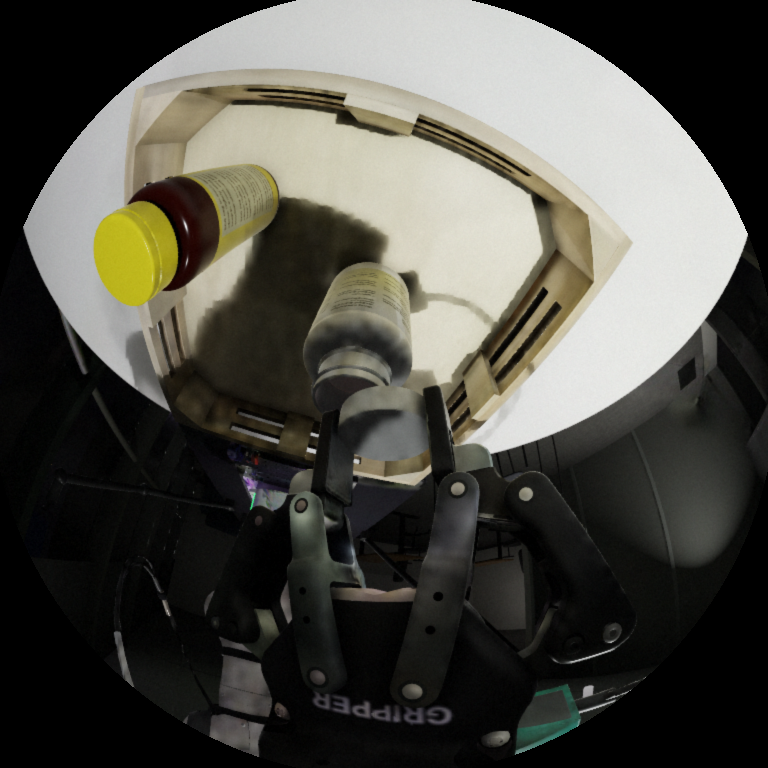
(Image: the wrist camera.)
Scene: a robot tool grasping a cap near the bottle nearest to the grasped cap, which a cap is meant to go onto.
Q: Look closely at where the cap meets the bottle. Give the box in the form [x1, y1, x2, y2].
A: [290, 260, 550, 520]
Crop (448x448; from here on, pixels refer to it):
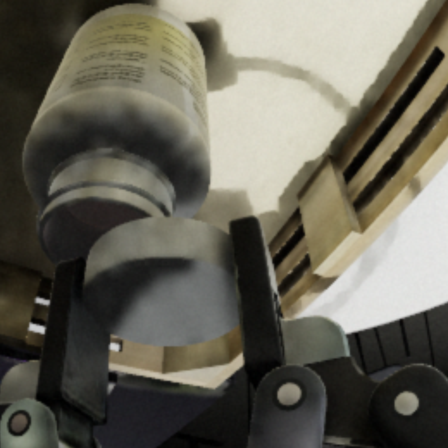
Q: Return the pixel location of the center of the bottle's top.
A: [102, 245]
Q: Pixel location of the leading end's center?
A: [167, 271]
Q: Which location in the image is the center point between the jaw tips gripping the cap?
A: [164, 257]
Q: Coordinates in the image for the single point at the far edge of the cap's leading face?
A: [158, 313]
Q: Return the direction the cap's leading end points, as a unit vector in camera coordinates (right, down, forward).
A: [0.03, -0.72, 0.69]
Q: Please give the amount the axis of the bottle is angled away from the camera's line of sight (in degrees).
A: 51°
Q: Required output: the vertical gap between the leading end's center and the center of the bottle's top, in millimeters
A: 6.1 mm
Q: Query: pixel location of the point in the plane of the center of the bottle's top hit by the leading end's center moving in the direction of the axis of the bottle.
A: [168, 252]
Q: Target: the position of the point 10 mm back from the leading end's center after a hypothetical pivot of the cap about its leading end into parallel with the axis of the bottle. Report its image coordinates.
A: [165, 304]
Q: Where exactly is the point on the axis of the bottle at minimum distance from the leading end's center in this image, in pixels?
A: [99, 264]
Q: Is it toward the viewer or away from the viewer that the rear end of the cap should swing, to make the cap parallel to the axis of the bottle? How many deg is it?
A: toward, 1°
